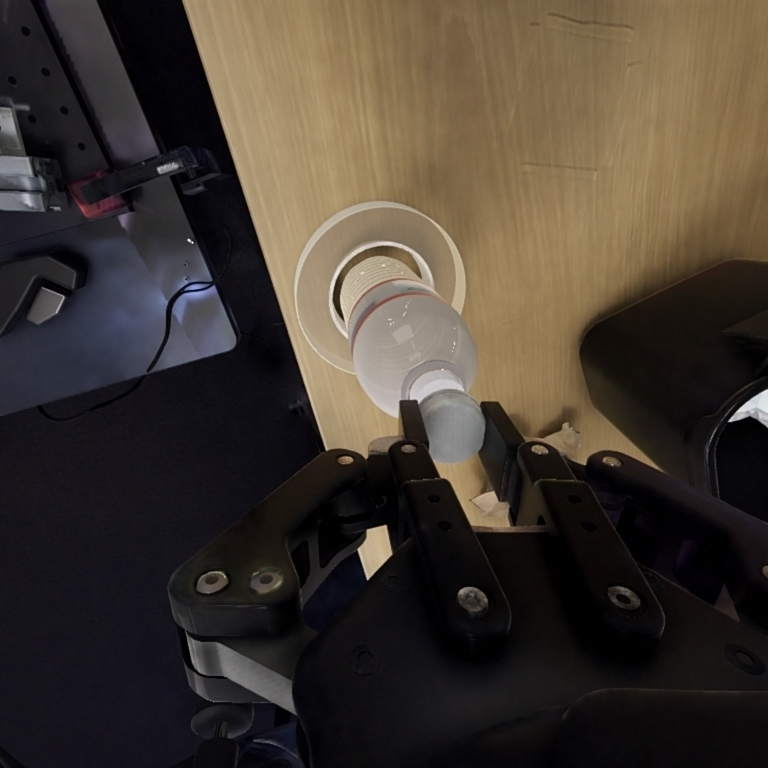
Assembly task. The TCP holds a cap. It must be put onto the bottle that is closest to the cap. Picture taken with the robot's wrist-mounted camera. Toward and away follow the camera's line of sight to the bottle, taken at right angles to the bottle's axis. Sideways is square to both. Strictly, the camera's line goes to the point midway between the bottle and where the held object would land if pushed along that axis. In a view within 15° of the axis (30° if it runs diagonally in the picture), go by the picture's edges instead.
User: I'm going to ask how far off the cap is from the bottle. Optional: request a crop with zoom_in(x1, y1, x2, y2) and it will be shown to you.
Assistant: zoom_in(380, 350, 510, 480)
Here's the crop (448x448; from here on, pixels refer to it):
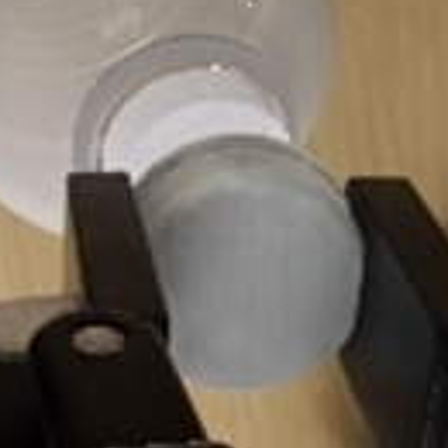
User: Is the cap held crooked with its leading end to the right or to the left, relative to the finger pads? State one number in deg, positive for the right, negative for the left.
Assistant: 0
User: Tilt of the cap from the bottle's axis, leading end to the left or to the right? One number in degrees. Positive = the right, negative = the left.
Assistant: 5
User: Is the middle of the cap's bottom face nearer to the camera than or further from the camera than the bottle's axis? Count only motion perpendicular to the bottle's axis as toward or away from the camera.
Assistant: Further
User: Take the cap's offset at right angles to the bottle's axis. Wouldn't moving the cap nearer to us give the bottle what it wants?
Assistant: Yes
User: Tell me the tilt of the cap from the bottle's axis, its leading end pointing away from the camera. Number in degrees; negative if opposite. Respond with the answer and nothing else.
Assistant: 7
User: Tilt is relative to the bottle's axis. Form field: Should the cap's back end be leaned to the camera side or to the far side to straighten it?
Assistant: The back end should be leaned 7° to the far side.
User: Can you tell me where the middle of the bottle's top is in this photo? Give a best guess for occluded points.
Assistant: (208, 184)
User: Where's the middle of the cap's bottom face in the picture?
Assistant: (232, 243)
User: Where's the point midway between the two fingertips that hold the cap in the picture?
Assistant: (232, 250)
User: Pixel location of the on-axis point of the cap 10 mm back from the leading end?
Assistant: (246, 284)
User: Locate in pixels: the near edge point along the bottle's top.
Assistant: (168, 113)
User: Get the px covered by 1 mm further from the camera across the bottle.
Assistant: 7.1
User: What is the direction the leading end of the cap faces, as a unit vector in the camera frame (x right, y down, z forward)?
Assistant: [-0.02, -0.37, 0.93]
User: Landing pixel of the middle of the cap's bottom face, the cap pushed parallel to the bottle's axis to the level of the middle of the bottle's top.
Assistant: (215, 212)
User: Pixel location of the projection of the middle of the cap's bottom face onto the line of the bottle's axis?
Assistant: (225, 214)
